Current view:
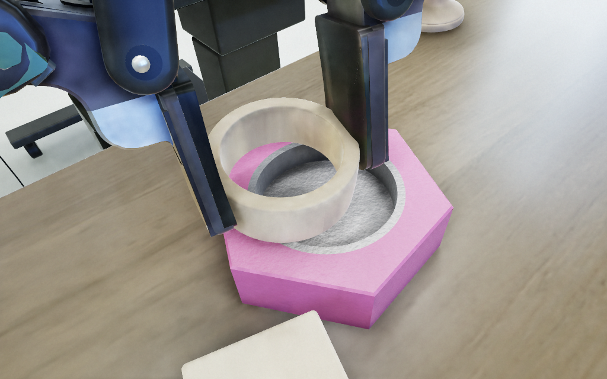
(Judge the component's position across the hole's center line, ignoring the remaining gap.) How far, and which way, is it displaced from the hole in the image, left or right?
12.3 mm left
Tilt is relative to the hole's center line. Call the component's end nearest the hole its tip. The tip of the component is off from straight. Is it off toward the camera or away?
away
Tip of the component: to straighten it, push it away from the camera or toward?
Toward
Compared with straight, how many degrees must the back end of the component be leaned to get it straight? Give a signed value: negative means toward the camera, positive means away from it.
+5°
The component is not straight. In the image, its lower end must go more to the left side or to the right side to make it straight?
right
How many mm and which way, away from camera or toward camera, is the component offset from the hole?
2.0 mm toward the camera.
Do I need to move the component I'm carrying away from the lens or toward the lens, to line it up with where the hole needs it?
I need to move it away from the lens.
